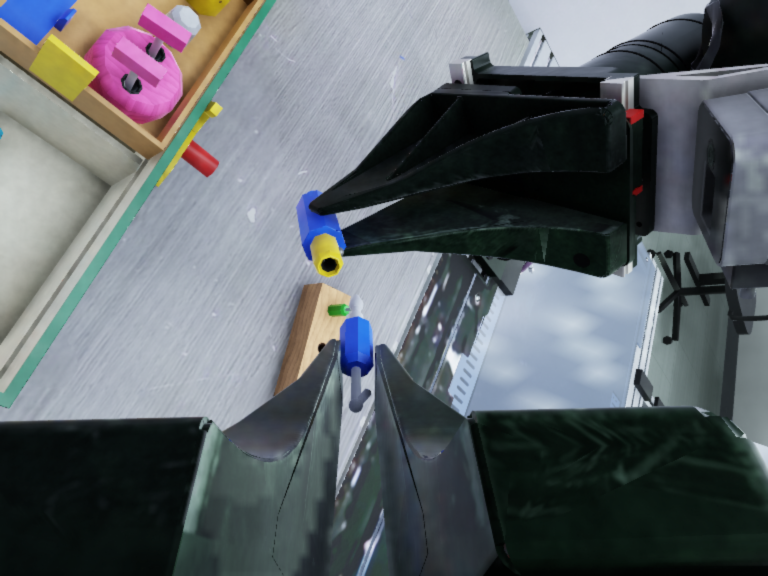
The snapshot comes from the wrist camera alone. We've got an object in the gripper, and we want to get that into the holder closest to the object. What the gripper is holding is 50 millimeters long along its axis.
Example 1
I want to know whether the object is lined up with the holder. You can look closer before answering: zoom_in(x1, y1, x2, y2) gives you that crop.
zoom_in(250, 200, 450, 400)
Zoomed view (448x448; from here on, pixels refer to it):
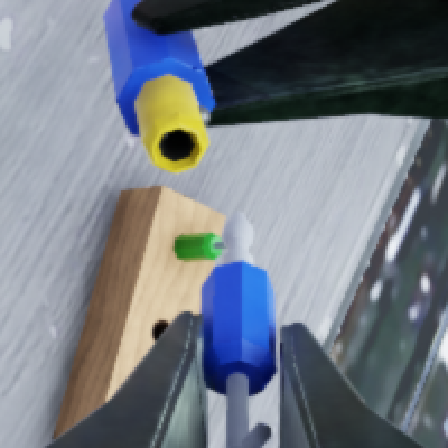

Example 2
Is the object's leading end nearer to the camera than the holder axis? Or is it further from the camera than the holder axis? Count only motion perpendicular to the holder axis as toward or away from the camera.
Nearer

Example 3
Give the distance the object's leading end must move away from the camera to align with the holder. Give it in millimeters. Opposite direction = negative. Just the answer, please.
6.2

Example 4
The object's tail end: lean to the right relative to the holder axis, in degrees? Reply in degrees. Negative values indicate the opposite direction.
-8.1

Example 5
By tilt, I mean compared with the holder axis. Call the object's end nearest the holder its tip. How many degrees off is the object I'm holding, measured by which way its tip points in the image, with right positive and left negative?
8.1°

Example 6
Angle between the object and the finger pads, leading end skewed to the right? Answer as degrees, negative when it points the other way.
-0.1
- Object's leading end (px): x=238, y=215
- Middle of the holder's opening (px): x=177, y=148
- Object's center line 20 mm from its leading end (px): x=237, y=302
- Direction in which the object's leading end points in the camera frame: [-0.04, -0.56, 0.83]
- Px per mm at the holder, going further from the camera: 5.0
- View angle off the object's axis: 34.7 deg
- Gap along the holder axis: 33.2 mm
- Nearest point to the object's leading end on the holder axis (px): x=198, y=259
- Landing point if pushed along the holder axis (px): x=211, y=109
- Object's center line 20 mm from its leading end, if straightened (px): x=258, y=298
